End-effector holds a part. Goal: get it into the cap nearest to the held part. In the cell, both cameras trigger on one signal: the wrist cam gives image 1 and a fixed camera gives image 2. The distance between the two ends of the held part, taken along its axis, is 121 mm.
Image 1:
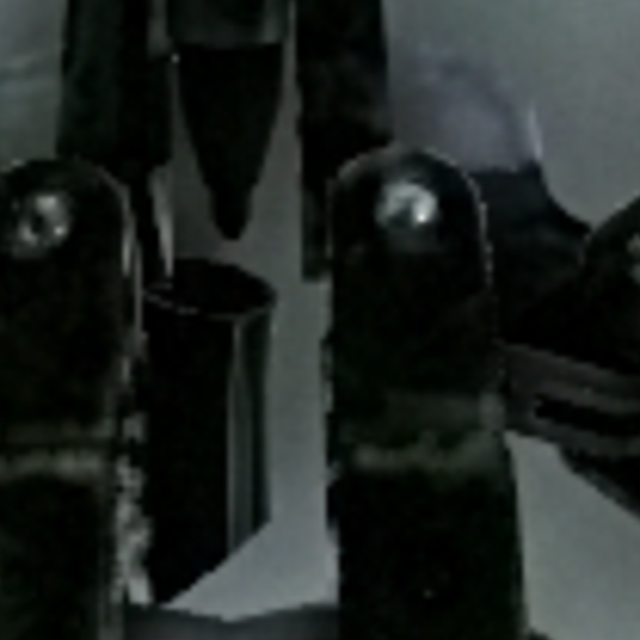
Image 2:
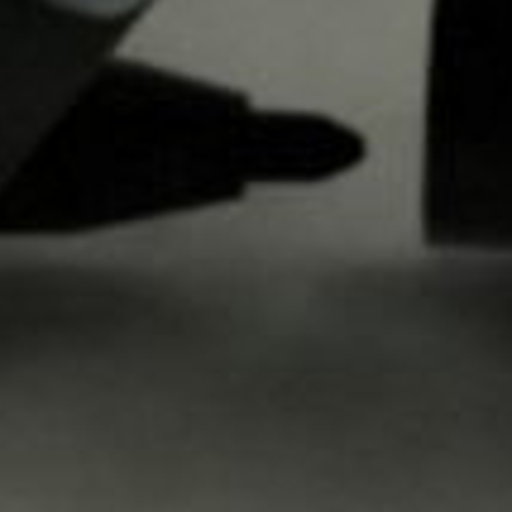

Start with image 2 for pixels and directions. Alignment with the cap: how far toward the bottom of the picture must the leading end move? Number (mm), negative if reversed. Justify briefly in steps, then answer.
Leading end at (367, 149), cap at (433, 108)
Gap along the axis ≈ 3.8 mm
Pushed straight in, it lands at (434, 151)
Its miss has a component of 43.3 px toward the bottom of the picture
Scale that way ≈ 17.94 px/mm
Offset = 43.3 / 17.94 = 2.4 mm
Final answer: -2.4

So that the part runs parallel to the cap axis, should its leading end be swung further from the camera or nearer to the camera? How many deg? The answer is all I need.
Nearer, 13°

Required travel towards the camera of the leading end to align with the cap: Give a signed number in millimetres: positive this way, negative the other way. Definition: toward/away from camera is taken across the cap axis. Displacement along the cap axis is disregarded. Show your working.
Image 2: leading end at (367, 149), cap at (433, 108)
Image 1: leading end at (231, 241), cap at (201, 285)
Let g be the gap along the axis, d the offset away from image 2's camera, and s the offset downward in image 2
s ≈ 2.4 mm
In image 2 it looks 3.6 mm out along the axis: 1.0 g - 0.05 d = 3.6
In image 1 it looks 2.1 mm across the axis (right is positive): 0.87 d - 0.49 s = 2.1
Solving: g = 3.8 mm, d = 3.8 mm
Final answer: 3.8
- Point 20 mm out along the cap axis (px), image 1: (239, 96)
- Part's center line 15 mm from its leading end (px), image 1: (230, 104)
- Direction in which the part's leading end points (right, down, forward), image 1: [0.01, 0.95, 0.32]
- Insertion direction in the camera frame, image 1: [-0.19, 0.96, 0.21]
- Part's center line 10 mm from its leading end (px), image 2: (185, 143)
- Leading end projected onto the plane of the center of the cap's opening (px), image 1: (224, 275)

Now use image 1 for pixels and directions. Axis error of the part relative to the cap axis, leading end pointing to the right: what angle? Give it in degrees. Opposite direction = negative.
11

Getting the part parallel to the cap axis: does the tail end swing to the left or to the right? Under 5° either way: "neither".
Right
